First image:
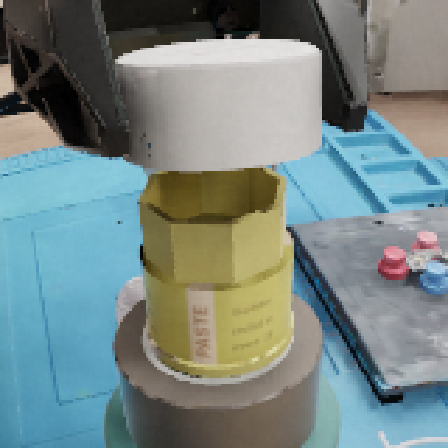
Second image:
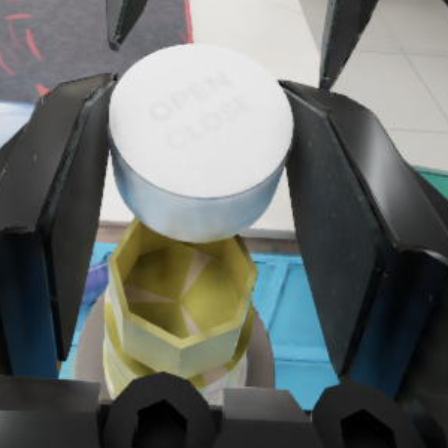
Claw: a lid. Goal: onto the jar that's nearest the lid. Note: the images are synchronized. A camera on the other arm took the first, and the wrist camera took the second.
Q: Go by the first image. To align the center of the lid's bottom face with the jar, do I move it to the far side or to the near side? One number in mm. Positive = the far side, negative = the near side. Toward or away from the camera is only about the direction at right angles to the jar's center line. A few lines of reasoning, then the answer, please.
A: The first image: bottom at (221, 144), jar at (213, 188)
The second image: bottom at (195, 158), jar at (182, 264)
Let g be the gap along the axis, d the offset away from the first image's camera, and s the offset to the right in the first image
s ≈ 1.8 mm
In the first image it looks 7.7 mm out along the axis: 0.88 g + 0.48 d = 7.7
In the second image it looks 20.1 mm out along the axis: 0.51 g - 0.85 d + 0.11 s = 20.1
Solving: g = 16.2 mm, d = -13.7 mm
Final answer: 13.7
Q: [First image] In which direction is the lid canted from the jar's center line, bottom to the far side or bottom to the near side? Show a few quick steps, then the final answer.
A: If it were straight, the lid would be seen about 65° from end-on
It's seen about 76° from end-on
Its upper end leans 76 - 65 = 11° to the far side, so its bottom points to the near side
Final answer: near side
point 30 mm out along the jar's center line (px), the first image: (208, 49)
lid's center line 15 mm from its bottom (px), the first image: (217, 62)
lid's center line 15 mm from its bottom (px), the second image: (199, 116)
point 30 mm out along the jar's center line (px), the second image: (194, 164)
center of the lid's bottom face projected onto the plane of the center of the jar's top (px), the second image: (189, 207)
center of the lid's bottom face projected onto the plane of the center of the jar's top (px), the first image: (224, 221)
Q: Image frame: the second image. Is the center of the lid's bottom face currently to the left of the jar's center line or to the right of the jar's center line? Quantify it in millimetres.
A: right, 0.1 mm
